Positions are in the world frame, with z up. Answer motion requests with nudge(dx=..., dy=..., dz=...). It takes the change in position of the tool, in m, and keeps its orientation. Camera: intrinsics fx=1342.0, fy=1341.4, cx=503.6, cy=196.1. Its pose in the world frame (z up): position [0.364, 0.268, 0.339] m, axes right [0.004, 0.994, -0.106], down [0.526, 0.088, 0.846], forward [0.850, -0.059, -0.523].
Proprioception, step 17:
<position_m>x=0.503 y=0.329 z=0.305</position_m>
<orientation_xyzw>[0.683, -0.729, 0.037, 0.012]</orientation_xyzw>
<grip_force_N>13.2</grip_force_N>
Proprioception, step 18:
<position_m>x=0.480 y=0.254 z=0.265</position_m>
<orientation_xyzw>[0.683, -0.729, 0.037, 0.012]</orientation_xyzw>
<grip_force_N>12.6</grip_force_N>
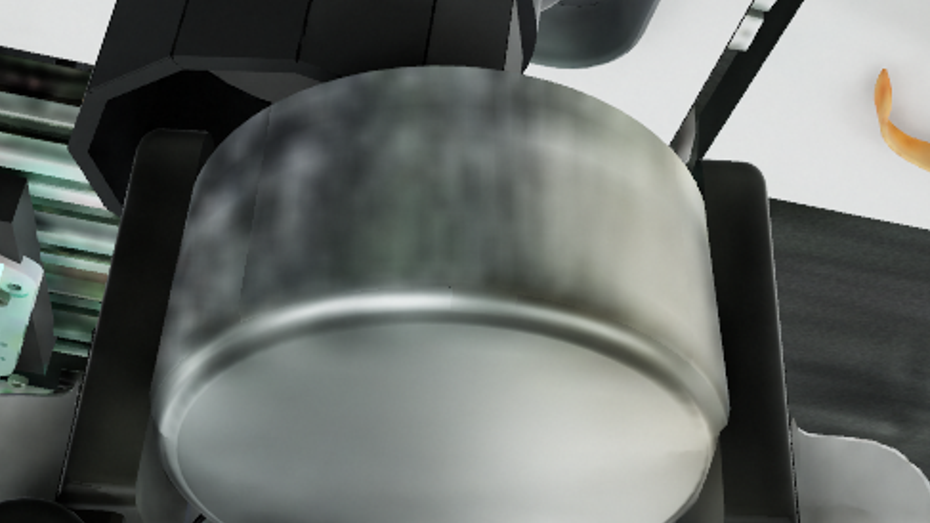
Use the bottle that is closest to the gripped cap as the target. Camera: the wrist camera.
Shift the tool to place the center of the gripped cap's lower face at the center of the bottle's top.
nudge(dx=0.002, dy=-0.017, dz=-0.006)

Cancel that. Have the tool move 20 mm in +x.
nudge(dx=0.020, dy=0.000, dz=0.000)
